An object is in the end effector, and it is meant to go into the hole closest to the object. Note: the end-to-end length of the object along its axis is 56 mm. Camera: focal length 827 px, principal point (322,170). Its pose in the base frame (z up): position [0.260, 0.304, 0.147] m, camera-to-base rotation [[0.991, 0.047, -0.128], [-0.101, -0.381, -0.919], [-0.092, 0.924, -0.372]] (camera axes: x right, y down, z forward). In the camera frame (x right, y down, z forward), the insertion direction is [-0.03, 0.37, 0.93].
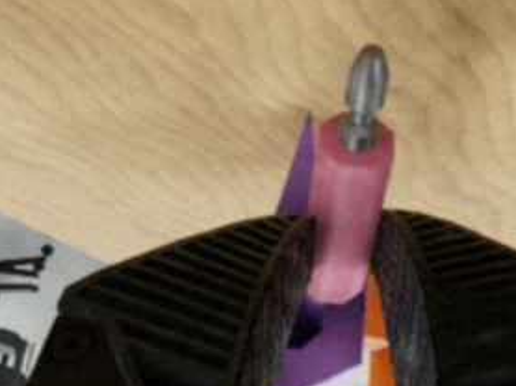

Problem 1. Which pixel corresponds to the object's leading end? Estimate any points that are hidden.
(331,276)

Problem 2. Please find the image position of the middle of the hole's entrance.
(287,310)

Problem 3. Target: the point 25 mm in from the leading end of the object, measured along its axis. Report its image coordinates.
(346,192)

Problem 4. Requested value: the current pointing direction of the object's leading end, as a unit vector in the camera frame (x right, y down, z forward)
[-0.10, 0.66, 0.75]

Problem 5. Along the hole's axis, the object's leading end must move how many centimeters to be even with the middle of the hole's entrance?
Hard to tell when looking along the axis: roughly 0.00 to 1.20 cm. A side view would settle it.

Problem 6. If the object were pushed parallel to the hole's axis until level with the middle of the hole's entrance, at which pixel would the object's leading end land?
(330,280)

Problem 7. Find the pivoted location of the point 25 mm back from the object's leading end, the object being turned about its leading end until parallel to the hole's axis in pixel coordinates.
(338,237)

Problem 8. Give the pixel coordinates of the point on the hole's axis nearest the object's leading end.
(287,307)

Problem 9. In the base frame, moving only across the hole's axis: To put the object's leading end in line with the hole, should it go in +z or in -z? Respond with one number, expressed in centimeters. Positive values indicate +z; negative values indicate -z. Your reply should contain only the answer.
0.67

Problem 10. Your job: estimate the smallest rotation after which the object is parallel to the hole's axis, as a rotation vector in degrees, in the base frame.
[20, -3, 2]

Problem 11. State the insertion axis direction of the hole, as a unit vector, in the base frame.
[-0.14, -0.99, 0.00]

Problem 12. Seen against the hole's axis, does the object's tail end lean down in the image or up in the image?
Up

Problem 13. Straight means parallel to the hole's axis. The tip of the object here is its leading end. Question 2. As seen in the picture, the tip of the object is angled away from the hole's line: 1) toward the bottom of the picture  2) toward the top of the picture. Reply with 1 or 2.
1

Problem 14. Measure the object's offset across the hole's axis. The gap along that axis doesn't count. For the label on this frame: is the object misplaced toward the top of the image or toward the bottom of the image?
Top

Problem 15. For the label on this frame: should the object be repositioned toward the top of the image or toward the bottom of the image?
Bottom

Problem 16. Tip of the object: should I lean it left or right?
Right.

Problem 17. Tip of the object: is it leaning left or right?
Left.
